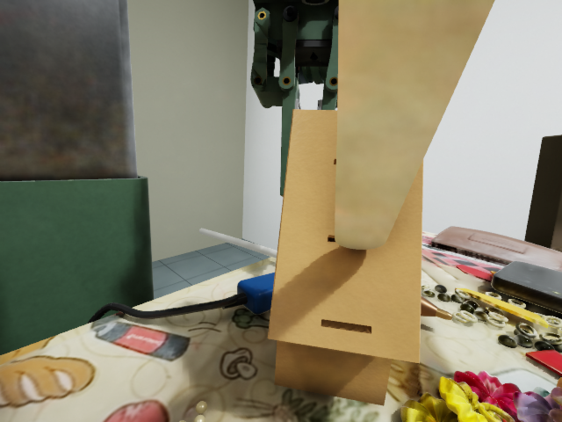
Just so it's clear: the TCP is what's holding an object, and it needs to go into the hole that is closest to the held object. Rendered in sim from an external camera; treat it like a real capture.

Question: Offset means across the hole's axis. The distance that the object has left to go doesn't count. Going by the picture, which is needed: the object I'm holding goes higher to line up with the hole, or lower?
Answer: higher
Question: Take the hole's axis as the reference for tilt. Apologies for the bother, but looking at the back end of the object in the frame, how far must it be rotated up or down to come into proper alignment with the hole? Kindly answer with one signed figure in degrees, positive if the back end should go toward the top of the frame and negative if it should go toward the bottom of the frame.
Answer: -19°
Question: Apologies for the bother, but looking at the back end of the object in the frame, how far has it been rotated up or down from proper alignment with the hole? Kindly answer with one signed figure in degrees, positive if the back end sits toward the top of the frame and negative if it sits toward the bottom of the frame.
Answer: +19°
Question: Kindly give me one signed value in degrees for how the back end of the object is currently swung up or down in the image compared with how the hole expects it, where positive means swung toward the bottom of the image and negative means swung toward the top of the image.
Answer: -19°
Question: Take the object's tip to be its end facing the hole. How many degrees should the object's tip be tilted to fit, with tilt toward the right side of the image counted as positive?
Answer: -3°
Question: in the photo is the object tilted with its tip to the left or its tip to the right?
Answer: right
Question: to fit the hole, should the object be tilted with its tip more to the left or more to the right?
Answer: left
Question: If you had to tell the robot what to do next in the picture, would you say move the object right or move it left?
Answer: I'd say move it left.
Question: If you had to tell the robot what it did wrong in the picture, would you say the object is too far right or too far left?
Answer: I'd say it's too far right.
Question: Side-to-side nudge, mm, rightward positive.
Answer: -1.9 mm
